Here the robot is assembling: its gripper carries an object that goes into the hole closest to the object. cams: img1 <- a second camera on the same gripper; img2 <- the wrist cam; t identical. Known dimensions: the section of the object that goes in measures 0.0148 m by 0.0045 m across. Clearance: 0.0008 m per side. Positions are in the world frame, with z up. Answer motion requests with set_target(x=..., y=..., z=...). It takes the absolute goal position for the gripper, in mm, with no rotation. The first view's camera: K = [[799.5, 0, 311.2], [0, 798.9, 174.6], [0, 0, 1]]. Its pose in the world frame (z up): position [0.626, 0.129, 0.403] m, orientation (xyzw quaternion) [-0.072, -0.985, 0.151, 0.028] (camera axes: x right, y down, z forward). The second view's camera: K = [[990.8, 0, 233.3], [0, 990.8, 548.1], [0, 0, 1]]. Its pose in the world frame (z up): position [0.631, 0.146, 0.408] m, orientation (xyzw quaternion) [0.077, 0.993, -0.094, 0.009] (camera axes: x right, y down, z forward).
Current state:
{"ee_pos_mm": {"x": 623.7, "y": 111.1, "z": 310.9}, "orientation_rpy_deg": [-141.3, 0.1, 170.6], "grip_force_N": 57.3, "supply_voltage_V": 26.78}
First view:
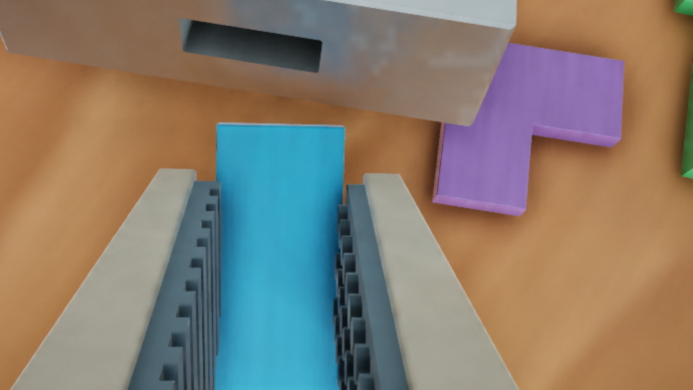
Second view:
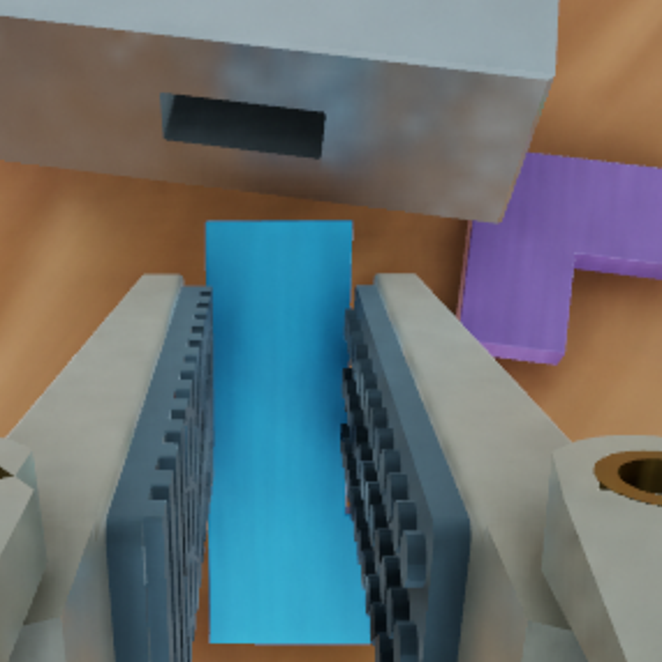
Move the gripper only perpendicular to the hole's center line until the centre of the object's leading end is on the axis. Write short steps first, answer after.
Now at {"x": 623.7, "y": 111.1, "z": 310.9}
Move by {"x": 4.1, "y": -2.7, "z": 5.9}
x: 623.7 + 4.1 = 627.8
y: 111.1 - 2.7 = 108.4
z: 310.9 + 5.9 = 316.8
Final answer: set_target(x=627.8, y=108.4, z=316.8)
